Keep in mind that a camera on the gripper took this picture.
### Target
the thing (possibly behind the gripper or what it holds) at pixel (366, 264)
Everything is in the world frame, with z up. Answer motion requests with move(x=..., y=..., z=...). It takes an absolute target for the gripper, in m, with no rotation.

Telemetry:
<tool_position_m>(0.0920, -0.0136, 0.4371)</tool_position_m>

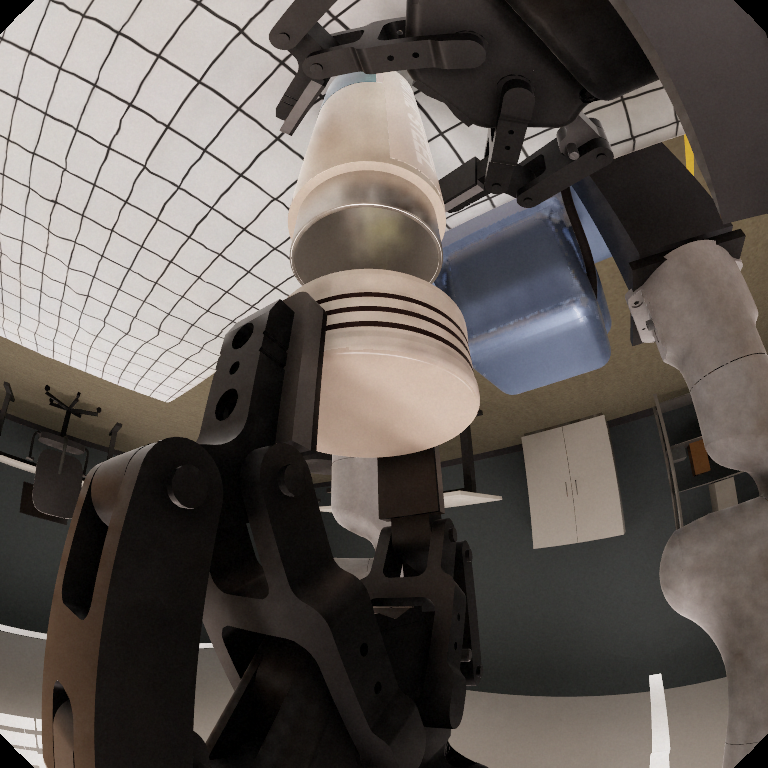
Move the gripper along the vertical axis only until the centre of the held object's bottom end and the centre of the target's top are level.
move(x=0.0920, y=-0.0136, z=0.4068)

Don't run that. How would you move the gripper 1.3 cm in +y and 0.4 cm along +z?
move(x=0.0920, y=-0.0006, z=0.4411)
